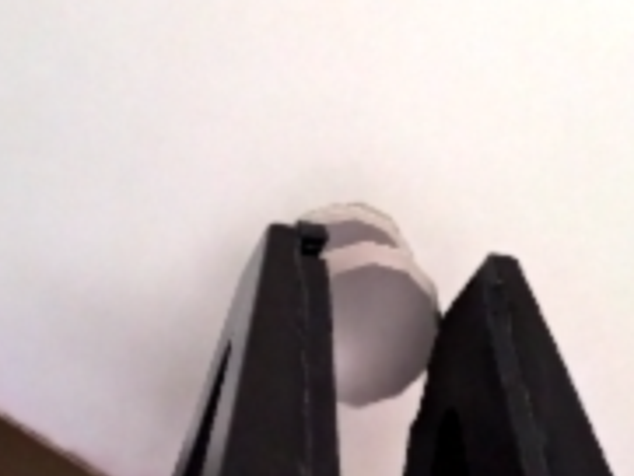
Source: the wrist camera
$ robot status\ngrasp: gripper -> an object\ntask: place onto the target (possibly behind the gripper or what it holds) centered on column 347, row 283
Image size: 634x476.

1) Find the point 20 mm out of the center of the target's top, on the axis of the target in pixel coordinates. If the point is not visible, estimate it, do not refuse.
(357, 322)
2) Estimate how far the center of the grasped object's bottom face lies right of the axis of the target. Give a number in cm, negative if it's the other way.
0.0
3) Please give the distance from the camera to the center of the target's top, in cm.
15.7 cm
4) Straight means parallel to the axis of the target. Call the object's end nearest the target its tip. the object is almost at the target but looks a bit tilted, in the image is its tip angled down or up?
its tip is angled up.
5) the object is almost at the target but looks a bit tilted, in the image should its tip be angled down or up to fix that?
its tip should be angled down.
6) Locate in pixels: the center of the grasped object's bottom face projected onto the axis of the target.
(356, 318)
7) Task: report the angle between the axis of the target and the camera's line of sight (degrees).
11
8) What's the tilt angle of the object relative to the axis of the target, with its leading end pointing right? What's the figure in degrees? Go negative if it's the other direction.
-7
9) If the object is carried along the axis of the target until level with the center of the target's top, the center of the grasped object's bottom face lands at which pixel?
(348, 282)
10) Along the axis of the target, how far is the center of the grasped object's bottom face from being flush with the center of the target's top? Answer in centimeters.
Can't tell exactly from nearly end-on: about 1.4 to 3 cm. A look from the side would settle it.
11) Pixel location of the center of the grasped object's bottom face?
(358, 317)
